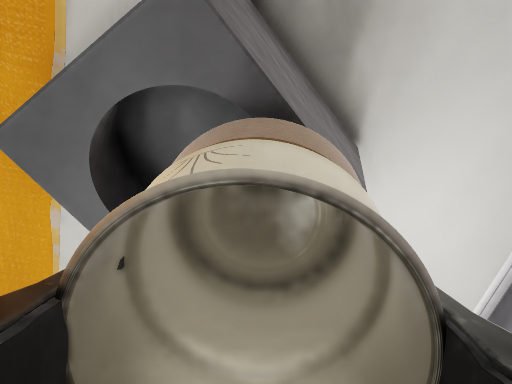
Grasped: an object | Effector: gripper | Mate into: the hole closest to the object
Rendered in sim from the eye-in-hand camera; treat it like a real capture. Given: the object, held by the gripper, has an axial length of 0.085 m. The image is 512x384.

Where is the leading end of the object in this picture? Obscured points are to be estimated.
[262, 212]

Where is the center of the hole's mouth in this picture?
[183, 176]

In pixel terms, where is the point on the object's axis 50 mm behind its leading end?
[254, 280]

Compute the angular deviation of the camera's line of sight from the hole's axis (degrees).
32°

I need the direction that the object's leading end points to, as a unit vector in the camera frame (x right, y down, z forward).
[0.05, -0.32, 0.95]

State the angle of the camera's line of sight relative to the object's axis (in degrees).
21°

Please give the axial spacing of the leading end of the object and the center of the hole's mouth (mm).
17 mm

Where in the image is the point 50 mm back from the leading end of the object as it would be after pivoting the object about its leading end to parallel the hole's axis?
[250, 316]

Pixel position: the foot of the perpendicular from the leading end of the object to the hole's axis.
[174, 200]

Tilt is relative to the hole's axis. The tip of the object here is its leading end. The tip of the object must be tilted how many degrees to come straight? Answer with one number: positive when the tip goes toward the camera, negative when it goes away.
+13°

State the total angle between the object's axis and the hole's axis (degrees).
13°
